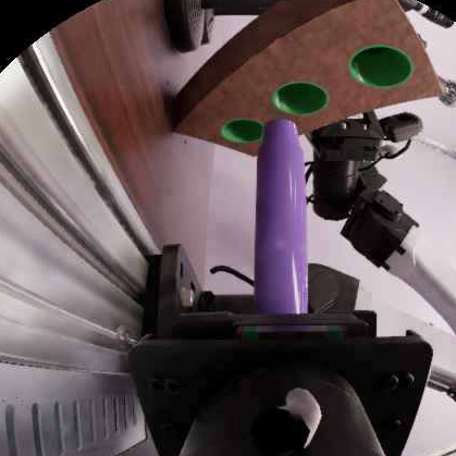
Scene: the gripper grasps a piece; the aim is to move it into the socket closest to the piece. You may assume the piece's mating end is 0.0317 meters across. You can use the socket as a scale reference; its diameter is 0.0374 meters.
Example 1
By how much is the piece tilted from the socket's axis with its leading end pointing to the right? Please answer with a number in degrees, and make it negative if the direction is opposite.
1
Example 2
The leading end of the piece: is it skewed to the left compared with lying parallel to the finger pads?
no
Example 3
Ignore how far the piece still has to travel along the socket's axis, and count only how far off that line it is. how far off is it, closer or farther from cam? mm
farther, 8.0 mm
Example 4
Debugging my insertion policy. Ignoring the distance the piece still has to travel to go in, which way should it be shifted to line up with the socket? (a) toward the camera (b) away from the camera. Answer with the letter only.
a
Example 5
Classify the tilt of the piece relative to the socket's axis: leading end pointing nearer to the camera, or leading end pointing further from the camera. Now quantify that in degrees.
further, 1°
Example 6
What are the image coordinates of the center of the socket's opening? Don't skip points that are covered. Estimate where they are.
(300, 99)
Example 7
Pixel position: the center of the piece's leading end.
(279, 127)
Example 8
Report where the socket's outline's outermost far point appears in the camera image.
(300, 113)
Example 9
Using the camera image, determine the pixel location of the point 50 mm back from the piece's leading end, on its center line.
(281, 186)
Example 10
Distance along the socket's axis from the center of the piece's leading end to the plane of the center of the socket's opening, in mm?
21.4 mm
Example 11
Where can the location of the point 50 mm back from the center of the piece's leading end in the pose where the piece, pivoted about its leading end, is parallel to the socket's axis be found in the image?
(282, 187)
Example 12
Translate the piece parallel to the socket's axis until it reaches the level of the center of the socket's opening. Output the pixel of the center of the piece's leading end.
(278, 106)
